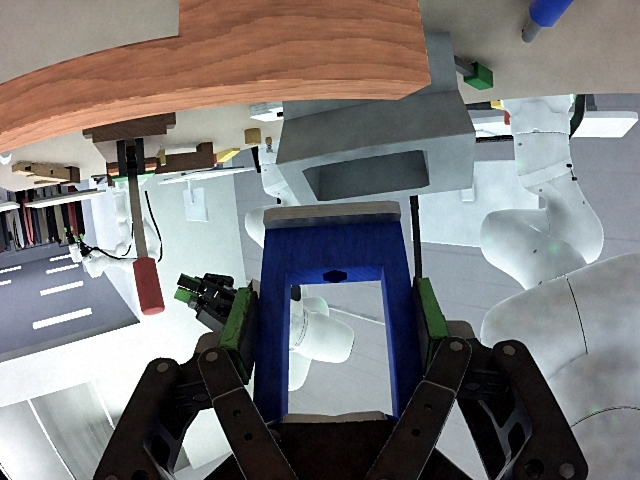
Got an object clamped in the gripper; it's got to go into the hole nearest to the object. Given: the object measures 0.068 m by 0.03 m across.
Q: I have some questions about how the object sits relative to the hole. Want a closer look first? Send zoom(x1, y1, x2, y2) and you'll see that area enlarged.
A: zoom(180, 100, 550, 470)
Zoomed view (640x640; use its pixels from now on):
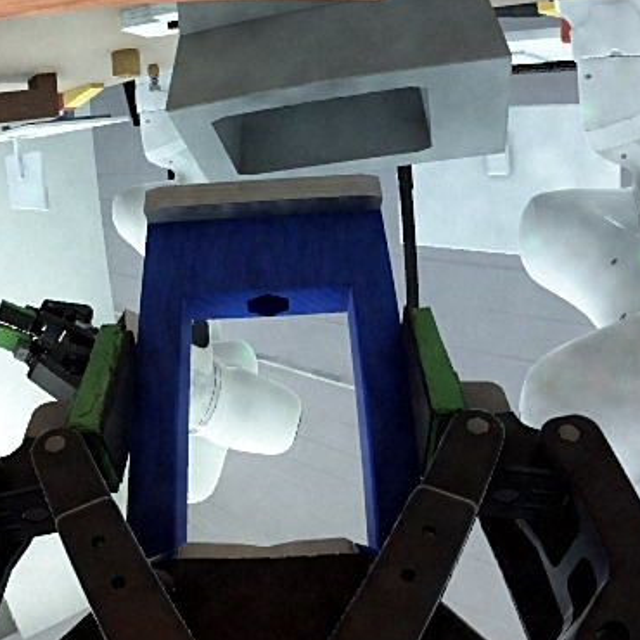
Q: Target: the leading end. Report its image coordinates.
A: (264, 210)
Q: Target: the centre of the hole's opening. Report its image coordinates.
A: (325, 133)
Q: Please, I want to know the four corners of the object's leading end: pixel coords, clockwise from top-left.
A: (144, 186), (379, 172), (369, 231), (164, 243)
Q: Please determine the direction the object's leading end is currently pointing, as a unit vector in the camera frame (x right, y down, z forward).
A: [-0.01, -0.83, 0.56]
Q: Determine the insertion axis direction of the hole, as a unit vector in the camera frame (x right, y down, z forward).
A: [0.05, -0.86, 0.51]
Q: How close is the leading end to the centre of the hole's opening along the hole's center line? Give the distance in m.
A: 0.030 m
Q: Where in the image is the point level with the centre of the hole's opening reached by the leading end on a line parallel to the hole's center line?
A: (266, 136)
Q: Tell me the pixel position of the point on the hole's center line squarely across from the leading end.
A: (328, 207)
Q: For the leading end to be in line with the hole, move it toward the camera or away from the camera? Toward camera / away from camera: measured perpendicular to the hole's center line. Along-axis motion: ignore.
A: toward
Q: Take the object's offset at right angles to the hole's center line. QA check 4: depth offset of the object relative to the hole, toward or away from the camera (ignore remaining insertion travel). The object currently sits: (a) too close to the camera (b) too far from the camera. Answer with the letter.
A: b
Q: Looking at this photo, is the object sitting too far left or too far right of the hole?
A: It's sitting too far left.
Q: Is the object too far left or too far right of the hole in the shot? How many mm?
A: Left, 20 mm
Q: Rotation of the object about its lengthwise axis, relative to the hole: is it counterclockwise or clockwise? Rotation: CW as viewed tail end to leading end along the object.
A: clockwise
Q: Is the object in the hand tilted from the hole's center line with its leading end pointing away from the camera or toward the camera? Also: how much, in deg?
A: away, 3°
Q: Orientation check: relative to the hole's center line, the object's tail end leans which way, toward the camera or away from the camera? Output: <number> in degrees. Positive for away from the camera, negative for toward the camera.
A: -3
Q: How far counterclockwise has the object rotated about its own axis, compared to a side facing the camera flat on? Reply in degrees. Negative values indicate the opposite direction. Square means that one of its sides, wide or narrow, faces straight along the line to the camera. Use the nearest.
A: 2
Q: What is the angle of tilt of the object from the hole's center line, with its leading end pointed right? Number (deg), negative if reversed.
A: -4
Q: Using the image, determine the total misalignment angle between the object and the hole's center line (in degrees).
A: 5°
